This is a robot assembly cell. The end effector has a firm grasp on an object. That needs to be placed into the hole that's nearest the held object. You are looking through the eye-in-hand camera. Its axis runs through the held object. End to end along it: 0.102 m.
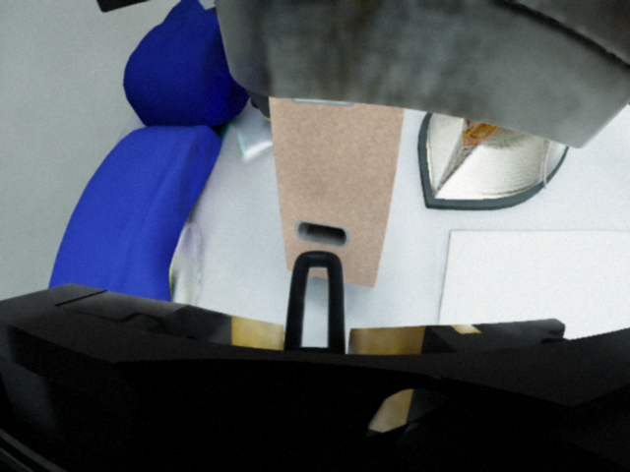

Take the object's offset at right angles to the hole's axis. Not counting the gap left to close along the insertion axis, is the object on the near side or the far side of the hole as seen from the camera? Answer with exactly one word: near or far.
near

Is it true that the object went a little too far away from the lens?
No

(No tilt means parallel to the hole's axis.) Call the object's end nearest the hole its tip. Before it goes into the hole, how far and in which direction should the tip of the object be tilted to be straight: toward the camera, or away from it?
5.9° away from the camera

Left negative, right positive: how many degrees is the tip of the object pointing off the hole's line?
-15.2°

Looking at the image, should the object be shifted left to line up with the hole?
Yes

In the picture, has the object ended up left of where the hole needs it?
No
